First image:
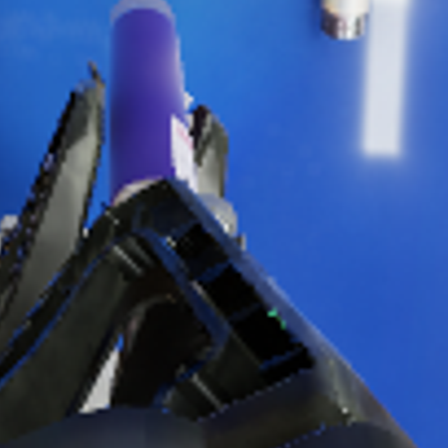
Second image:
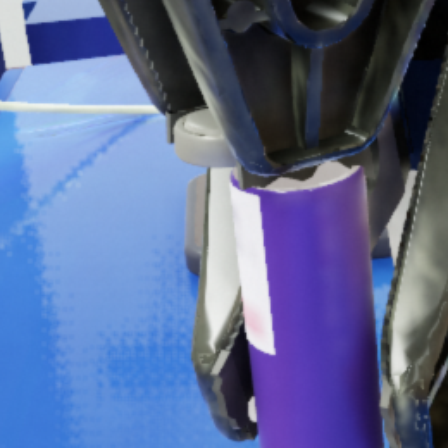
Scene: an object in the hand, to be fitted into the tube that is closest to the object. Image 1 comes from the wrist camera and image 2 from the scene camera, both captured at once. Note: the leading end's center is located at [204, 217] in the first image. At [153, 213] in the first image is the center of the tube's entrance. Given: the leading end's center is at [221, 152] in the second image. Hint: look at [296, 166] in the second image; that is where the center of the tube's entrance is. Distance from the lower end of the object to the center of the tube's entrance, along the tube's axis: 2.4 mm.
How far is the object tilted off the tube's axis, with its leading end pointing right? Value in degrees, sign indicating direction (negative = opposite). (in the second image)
-5

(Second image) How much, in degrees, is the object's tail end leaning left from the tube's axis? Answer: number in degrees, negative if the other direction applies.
-5

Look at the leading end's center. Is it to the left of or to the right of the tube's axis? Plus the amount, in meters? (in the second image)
0.0069 m left

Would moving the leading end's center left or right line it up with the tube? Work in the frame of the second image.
right
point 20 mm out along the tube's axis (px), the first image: [163, 307]
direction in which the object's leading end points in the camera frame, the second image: [0.05, 0.90, 0.44]
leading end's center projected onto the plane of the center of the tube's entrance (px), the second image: [224, 175]
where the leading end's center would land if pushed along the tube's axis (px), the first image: [202, 207]
